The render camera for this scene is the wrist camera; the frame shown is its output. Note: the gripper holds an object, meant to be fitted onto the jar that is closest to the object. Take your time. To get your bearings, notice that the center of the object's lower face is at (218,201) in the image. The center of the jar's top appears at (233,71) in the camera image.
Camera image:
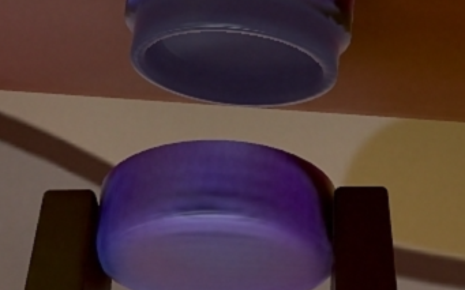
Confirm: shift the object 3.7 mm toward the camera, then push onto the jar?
Not yet. Tilt the object's rear end 4° left and 14° away from the camera, pivoting on its leading end. Then make that move, and slide it straight on.
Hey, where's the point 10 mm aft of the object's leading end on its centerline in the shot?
(216,262)
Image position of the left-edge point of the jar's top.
(128,59)
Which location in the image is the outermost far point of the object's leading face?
(215,251)
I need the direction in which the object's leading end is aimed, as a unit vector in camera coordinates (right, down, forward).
[0.02, -0.89, 0.46]
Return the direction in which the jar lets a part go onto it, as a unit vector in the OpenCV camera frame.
[0.10, -0.97, 0.23]
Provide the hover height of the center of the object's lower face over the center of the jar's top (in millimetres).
19.4 mm
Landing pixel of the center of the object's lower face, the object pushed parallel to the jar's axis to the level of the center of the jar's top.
(231,79)
